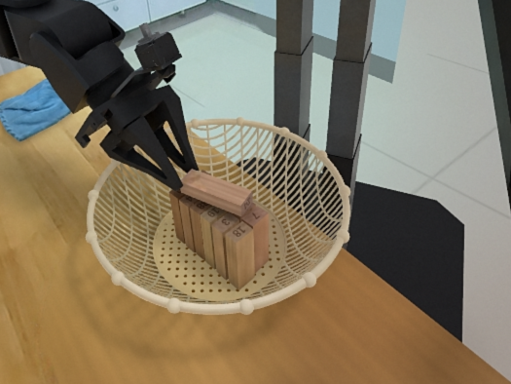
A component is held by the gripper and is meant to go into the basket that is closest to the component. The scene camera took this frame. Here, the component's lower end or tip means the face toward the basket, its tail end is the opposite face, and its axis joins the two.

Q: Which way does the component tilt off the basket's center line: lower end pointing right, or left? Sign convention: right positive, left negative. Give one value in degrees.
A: 1
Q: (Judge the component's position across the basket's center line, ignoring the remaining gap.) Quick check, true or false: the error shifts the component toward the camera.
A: True
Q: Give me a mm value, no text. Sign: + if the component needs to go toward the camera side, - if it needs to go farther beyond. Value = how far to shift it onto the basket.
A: -10.8
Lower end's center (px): [216, 196]
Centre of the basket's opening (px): [214, 191]
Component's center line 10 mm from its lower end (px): [215, 189]
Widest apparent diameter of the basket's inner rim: 253 px
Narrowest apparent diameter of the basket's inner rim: 182 px
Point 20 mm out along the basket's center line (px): [212, 175]
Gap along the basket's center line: 3.0 mm
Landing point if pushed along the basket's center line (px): [216, 199]
